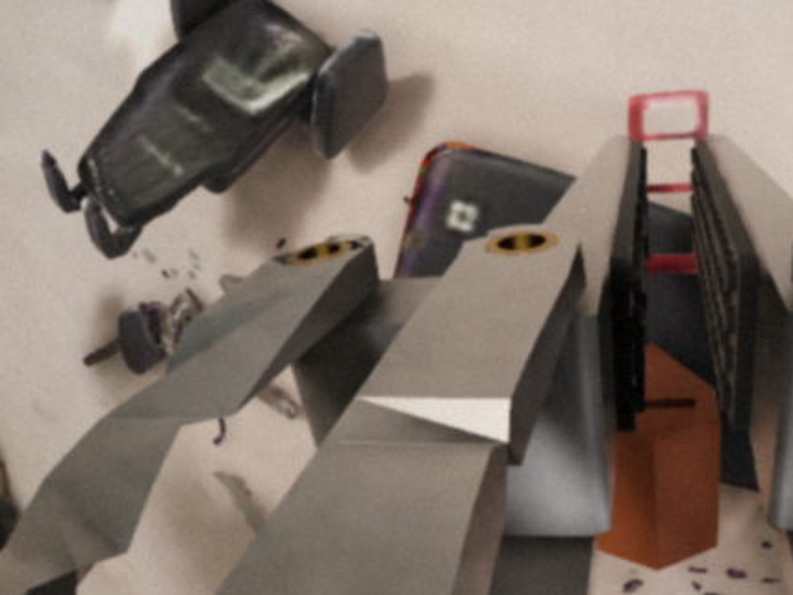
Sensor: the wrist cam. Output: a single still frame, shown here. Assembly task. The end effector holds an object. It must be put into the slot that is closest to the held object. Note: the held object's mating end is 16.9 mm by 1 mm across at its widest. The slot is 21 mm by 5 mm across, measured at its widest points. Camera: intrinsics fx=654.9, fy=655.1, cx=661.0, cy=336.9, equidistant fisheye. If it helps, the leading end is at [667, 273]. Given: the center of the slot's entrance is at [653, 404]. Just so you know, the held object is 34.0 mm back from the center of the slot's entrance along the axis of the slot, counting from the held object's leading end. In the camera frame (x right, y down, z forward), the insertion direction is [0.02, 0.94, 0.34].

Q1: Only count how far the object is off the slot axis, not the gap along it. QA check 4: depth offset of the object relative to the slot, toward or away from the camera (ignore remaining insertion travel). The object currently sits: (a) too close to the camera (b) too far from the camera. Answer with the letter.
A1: a
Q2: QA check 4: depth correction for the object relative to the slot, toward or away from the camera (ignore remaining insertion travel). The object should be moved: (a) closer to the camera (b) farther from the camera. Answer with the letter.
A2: b
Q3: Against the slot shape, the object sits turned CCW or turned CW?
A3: CW
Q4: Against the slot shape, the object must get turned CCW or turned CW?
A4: CCW
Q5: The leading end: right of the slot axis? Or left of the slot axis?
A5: Right
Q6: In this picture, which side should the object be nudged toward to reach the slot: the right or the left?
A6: It should be nudged toward the left.
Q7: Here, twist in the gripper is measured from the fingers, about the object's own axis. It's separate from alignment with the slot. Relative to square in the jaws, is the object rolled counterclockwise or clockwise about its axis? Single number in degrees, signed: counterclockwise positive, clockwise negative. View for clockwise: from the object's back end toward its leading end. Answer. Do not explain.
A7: -4
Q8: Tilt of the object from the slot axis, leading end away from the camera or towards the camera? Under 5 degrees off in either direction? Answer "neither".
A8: Away
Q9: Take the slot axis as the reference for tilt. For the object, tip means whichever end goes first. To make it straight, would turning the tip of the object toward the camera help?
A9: Yes
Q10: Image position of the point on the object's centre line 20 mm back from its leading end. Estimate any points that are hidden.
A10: [665, 184]
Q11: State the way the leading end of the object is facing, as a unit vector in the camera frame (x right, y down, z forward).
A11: [0.03, 0.88, 0.46]
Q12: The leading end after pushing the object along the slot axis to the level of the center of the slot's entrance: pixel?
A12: [669, 414]
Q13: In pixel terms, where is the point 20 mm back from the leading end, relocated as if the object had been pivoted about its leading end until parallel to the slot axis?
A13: [666, 181]
